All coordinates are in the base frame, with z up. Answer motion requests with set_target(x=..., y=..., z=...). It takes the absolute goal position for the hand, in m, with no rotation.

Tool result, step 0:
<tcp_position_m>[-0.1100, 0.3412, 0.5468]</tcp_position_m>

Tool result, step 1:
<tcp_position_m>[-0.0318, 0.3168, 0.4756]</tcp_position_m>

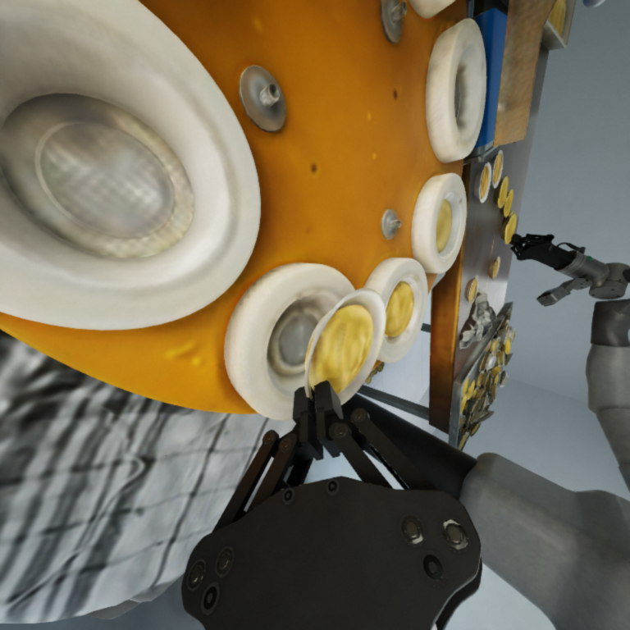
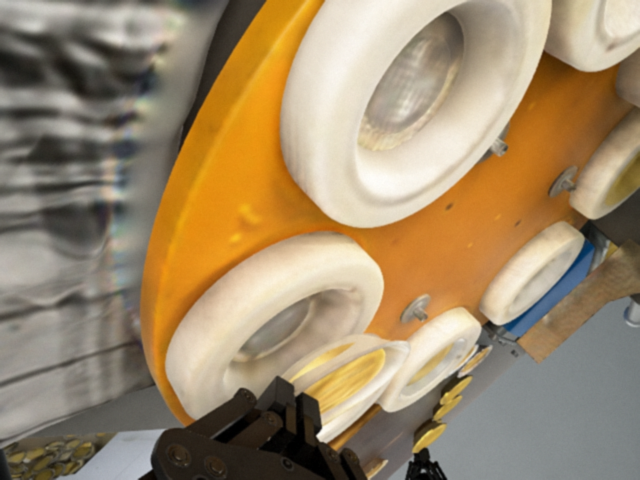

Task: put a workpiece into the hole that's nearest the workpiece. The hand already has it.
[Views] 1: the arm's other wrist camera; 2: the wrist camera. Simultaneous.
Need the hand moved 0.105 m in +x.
set_target(x=0.0732, y=0.3168, z=0.4756)
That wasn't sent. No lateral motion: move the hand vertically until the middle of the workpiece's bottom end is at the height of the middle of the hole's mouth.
set_target(x=-0.0318, y=0.3168, z=0.4630)
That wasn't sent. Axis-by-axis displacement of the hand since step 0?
[0.0782, -0.0244, -0.0712]
